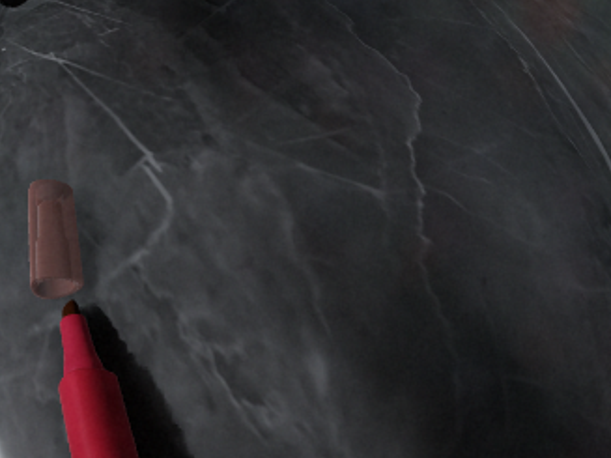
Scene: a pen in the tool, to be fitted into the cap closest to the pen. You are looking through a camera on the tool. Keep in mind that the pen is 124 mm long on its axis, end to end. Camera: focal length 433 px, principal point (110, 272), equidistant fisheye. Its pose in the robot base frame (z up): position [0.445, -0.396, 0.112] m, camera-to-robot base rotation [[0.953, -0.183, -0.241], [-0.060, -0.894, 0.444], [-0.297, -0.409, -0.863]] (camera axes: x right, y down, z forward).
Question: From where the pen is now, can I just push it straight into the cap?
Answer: No. Tilt the pen's tail end 5° left and 14° farther from the camera, pivoting on its leading end. Move the pen 3.9 mm left. Then guide it straight in.
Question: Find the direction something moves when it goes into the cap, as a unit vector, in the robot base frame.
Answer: [-0.07, 1.00, 0.01]
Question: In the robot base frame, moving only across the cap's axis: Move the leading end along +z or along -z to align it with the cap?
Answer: +z
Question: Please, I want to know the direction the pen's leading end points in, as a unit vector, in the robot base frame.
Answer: [-0.23, 0.96, -0.19]
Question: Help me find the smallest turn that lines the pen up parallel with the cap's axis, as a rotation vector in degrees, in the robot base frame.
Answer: [11, 1, -10]
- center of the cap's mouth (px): (55, 288)
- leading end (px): (69, 300)
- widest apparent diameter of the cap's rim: 37 px
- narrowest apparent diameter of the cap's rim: 16 px
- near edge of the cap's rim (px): (54, 279)
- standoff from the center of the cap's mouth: 4.2 mm
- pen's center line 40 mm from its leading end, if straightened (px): (84, 440)
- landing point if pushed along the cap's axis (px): (68, 287)
